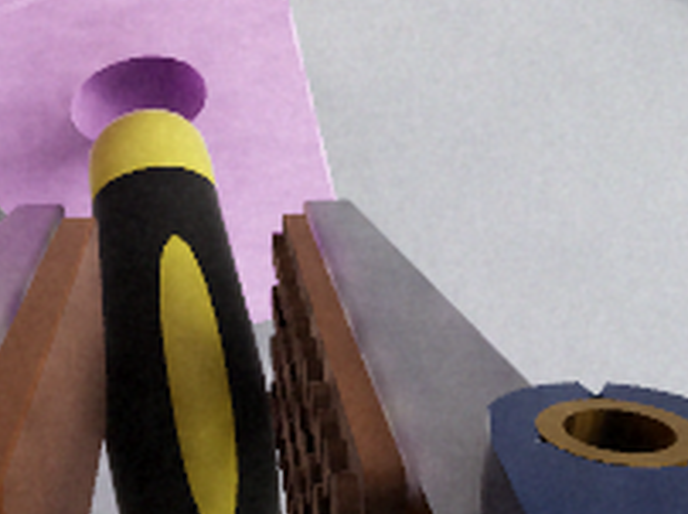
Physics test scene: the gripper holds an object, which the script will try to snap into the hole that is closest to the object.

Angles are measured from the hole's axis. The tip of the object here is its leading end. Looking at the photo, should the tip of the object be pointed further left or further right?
It should be pointed further left.
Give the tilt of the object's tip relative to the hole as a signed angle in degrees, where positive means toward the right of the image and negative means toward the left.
+3.4°
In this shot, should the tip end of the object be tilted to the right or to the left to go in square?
It should be tilted to the left.
